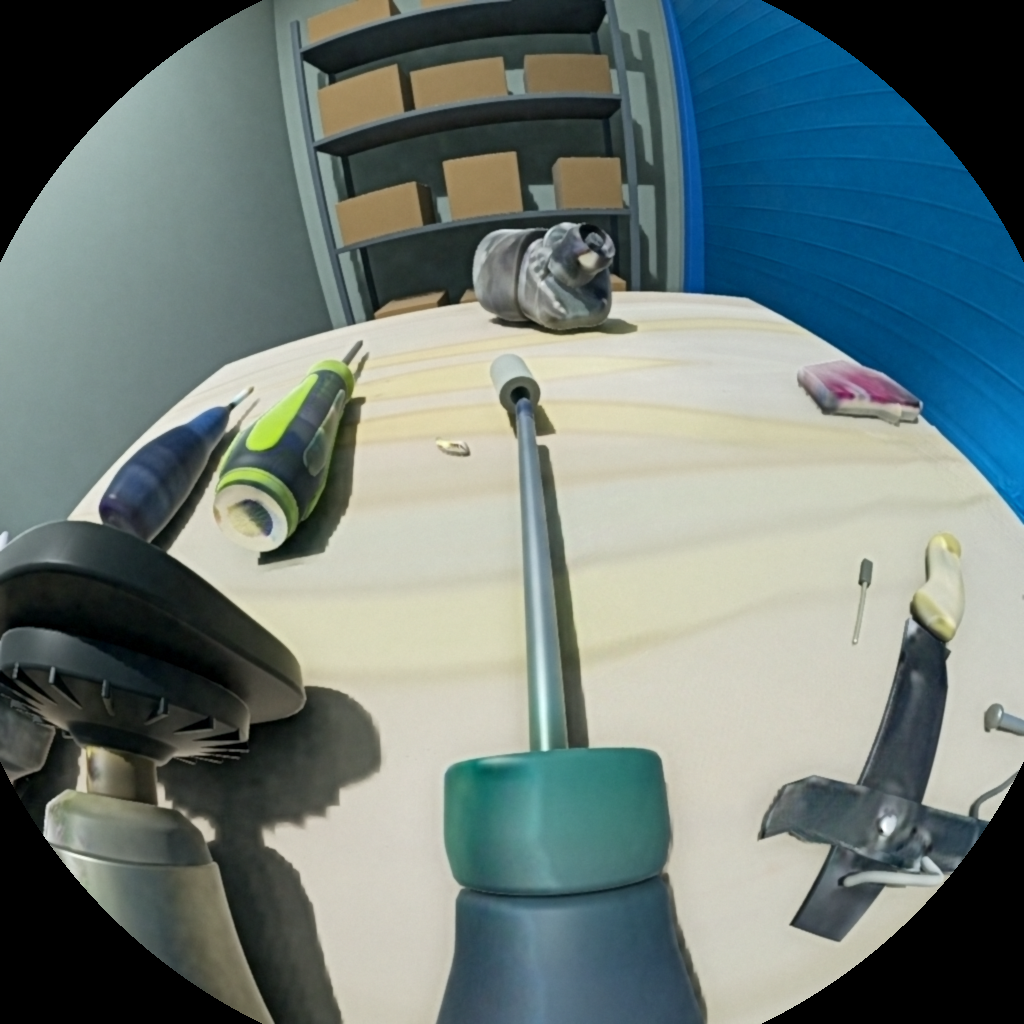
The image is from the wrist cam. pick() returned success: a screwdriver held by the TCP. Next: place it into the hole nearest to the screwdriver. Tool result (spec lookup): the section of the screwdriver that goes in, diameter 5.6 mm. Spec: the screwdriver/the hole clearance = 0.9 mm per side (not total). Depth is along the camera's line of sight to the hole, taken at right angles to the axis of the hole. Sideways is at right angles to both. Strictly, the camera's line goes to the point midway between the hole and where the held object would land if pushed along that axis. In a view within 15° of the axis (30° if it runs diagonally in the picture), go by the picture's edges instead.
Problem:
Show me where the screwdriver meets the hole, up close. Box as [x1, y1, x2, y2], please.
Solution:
[480, 360, 580, 460]
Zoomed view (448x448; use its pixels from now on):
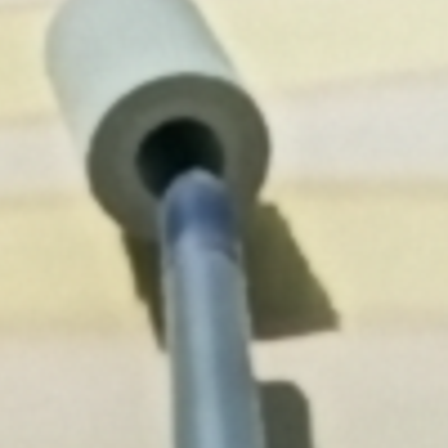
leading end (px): x=195, y=189
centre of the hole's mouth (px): x=180, y=159
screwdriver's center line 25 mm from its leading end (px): x=209, y=358
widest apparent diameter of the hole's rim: 93 px
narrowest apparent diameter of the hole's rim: 82 px
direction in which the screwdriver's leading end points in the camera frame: [-0.01, -0.67, 0.74]
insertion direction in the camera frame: [-0.18, -0.65, 0.74]
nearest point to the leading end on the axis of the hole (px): x=194, y=189
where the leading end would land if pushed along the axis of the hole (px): x=180, y=159
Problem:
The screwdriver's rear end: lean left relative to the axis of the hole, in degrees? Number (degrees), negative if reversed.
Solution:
9
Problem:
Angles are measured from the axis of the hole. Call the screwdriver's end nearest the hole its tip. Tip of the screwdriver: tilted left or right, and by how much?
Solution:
Right by 9°
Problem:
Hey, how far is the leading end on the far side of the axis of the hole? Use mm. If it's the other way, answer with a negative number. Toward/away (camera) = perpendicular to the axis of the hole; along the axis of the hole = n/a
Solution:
0.0
